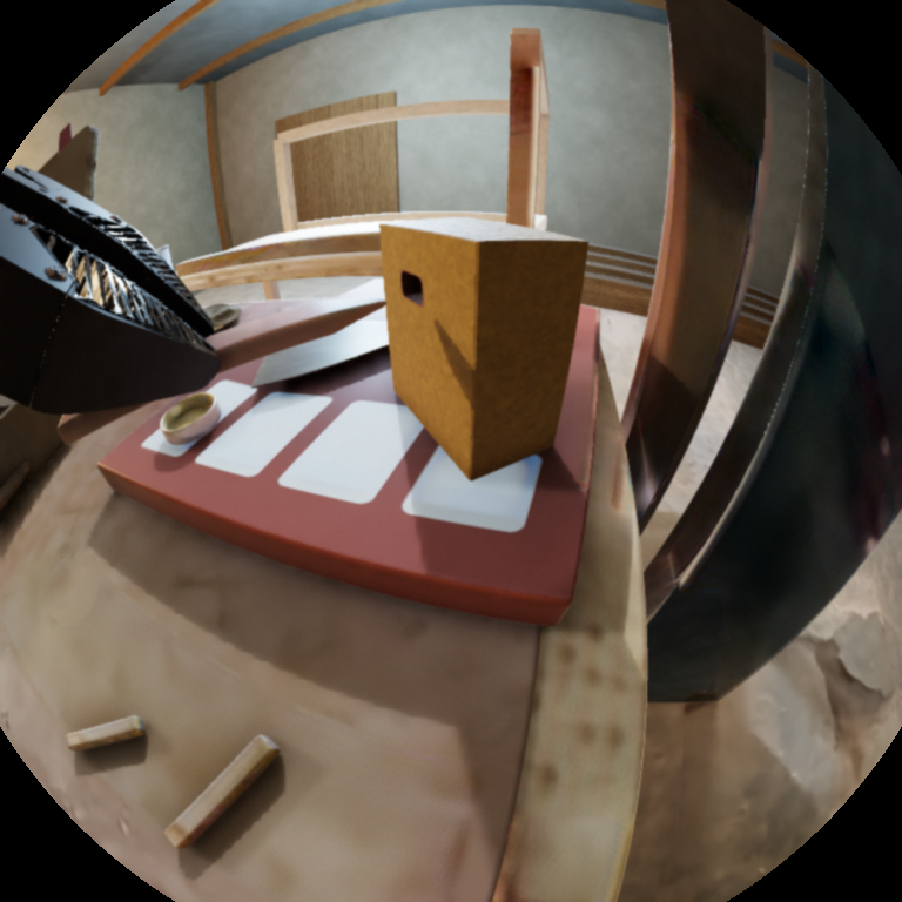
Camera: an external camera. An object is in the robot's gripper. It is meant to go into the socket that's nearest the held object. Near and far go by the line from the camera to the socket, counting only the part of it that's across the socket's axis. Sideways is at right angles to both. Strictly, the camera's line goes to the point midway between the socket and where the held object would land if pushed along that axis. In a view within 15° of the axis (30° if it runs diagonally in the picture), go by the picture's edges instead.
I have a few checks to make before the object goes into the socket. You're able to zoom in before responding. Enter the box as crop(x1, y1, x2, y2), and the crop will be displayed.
crop(170, 110, 480, 420)
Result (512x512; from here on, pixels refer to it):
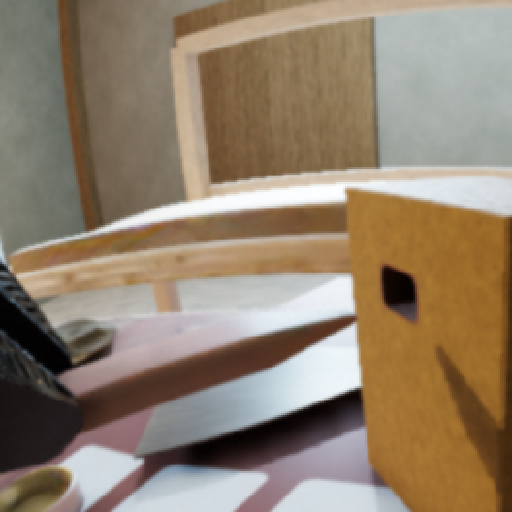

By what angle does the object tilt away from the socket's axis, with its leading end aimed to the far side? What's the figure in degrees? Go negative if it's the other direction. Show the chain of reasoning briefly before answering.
If it were straight, the object would be seen about 72° from end-on
It's seen about 67° from end-on
Its tail end leans 72 - 67 = 5° to the near side, so its leading end points to the far side
So: +5

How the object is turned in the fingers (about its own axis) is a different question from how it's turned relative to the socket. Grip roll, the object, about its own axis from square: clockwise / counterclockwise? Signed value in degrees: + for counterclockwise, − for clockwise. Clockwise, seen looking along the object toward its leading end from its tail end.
+4

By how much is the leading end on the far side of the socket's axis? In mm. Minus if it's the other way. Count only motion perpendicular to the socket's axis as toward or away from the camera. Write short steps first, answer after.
Leading end at x=354, y=315, socket at x=398, y=292
Gap along the axis ≈ 14.2 mm
Pushed straight in, it lands at x=414, y=304
Its miss has a component of 13.9 px to the near side
Scale that way ≈ 1.7 px/mm
Offset = 13.9 / 1.7 = 8.2 mm
So: -8.2

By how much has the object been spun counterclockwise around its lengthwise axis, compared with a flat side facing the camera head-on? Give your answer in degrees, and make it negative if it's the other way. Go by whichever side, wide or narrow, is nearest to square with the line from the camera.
-24

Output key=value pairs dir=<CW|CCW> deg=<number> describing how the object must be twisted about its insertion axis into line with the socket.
dir=CCW deg=5

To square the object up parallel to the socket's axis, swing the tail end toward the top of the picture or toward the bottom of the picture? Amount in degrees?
up, 1 deg
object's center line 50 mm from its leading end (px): x=124, y=382
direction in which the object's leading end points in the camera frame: [0.83, -0.37, 0.42]
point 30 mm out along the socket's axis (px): x=273, y=317
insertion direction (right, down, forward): [0.87, -0.32, 0.37]
